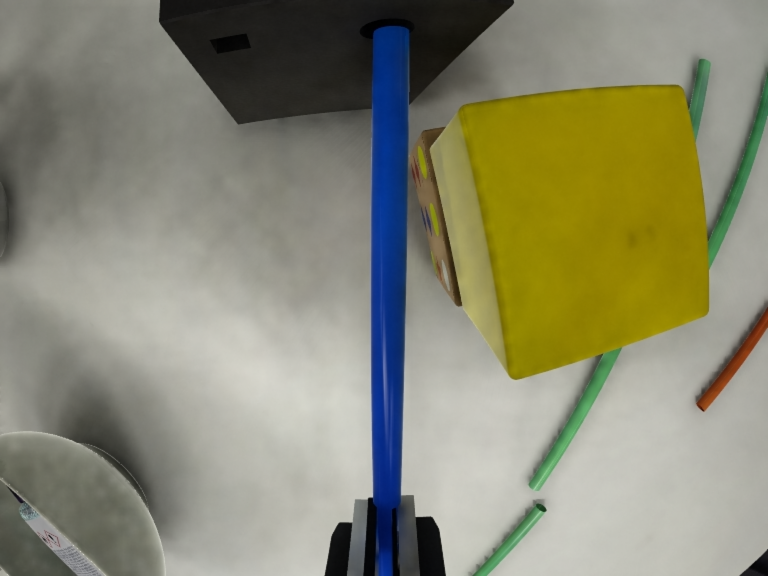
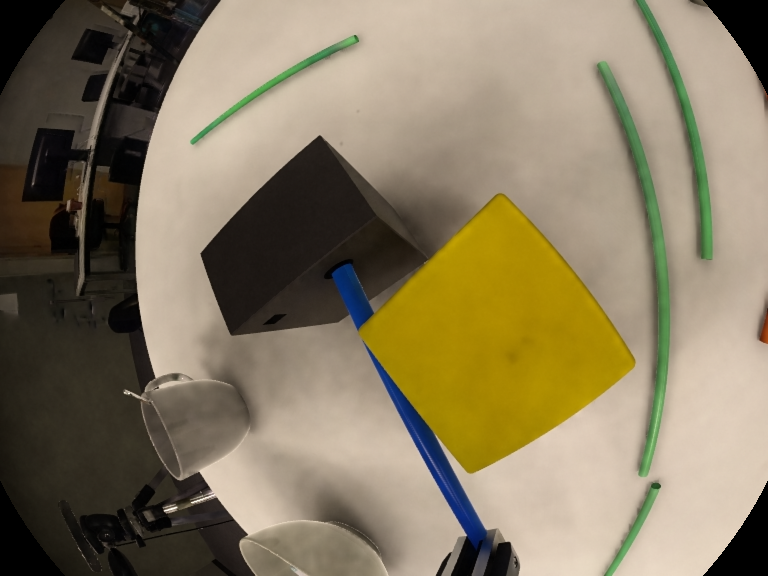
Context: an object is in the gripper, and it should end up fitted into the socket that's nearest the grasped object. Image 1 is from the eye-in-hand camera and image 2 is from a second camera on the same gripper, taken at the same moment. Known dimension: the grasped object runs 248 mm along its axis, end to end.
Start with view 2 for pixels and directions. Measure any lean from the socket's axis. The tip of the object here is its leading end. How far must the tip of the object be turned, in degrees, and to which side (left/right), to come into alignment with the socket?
5 degrees, left
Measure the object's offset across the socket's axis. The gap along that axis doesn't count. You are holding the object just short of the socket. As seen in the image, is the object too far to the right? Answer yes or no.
Yes
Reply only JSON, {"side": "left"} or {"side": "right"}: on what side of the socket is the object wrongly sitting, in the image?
{"side": "right"}
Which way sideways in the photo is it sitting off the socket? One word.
right
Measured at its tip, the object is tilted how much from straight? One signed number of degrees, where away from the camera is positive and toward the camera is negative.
-4°
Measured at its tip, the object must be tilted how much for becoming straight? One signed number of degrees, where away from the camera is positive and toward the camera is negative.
+4°
